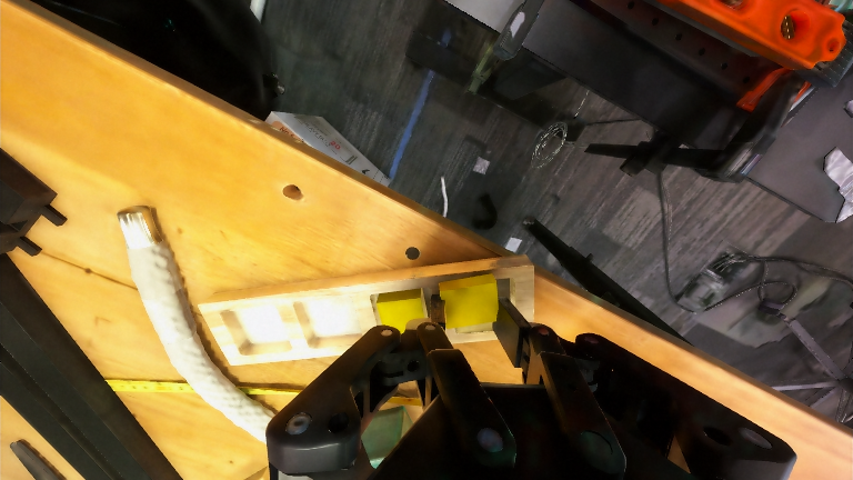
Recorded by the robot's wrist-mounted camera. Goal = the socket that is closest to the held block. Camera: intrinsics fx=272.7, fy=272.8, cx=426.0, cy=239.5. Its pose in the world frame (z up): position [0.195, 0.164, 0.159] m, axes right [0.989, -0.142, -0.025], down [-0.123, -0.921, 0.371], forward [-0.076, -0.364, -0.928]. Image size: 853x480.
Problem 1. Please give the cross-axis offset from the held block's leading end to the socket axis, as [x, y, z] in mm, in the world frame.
[9.2, -11.3, 0.0]

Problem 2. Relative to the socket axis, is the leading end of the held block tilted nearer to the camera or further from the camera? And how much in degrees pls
Further, 1°

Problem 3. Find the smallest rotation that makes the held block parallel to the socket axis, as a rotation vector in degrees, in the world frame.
[1, -2, 0]

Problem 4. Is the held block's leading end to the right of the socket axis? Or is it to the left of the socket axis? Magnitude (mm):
Left, 8 mm

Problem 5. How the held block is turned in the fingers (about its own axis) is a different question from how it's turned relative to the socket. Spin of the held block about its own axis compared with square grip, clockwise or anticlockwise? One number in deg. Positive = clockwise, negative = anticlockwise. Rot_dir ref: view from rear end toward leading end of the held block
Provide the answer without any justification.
-14

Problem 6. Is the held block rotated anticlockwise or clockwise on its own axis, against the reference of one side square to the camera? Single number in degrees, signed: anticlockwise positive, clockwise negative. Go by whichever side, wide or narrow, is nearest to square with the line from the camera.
-5

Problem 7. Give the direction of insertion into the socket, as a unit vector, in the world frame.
[0.00, 0.00, -1.00]

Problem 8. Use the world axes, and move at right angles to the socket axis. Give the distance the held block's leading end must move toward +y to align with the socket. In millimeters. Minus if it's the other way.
-11

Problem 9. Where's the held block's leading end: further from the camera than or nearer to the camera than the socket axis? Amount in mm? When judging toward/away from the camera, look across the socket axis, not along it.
Nearer, 12 mm

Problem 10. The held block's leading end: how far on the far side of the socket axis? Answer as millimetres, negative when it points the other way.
-12
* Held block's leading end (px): [467, 296]
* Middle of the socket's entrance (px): [483, 307]
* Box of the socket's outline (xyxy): [448, 277, 515, 334]
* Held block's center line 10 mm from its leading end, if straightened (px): [469, 306]
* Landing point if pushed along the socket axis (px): [467, 293]
